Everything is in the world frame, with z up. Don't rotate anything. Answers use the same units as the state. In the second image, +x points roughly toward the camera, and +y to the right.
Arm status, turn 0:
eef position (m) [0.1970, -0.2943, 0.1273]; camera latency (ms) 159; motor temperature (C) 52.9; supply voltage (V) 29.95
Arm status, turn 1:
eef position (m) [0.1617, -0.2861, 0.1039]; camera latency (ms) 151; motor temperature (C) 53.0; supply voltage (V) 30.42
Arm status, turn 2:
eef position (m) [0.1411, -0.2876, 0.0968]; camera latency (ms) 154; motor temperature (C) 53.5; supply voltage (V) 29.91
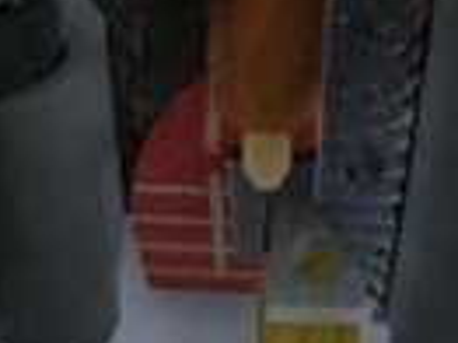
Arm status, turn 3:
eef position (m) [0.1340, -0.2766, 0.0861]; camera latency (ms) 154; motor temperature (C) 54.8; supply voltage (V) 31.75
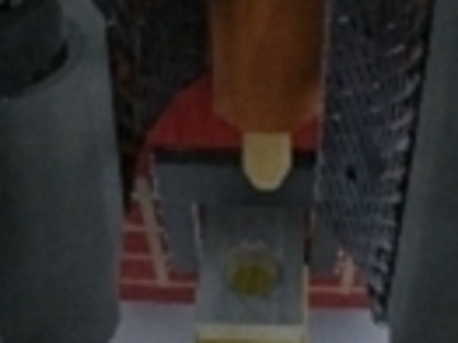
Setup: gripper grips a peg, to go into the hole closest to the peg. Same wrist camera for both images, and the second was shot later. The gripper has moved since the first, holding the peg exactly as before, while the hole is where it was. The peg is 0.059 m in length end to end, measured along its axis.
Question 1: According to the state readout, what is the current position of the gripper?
[0.1340, -0.2766, 0.0861]

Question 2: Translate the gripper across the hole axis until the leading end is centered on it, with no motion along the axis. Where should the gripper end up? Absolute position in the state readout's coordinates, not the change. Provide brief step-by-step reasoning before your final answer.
Now at [0.1340, -0.2766, 0.0861]
Move by [0.0058, -0.0020, 0.0000]
x: 0.1340 + 0.0058 = 0.1398
y: -0.2766 - 0.0020 = -0.2786
z: 0.0861 + 0.0000 = 0.0861
Answer: [0.1398, -0.2786, 0.0861]

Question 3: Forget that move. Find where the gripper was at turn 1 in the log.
[0.1617, -0.2861, 0.1039]
